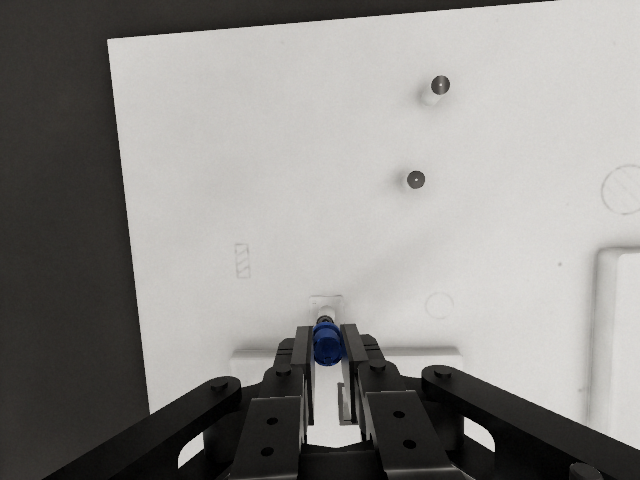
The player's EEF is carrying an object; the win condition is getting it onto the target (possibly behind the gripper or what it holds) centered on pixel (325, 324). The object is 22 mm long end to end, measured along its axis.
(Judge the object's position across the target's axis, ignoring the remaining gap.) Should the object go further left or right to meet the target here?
left
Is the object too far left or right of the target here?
right
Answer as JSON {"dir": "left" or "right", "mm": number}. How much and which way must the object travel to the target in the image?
{"dir": "left", "mm": 1.1}
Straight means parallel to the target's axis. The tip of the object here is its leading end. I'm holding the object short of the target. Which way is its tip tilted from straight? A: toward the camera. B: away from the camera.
A
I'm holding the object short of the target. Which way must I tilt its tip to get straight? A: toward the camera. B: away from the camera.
B
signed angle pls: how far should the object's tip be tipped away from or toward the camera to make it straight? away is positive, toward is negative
+2°
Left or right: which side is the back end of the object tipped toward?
Right
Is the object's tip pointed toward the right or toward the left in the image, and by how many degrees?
Toward the left, 5°
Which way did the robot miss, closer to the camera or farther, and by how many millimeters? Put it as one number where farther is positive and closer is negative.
+4.8 mm
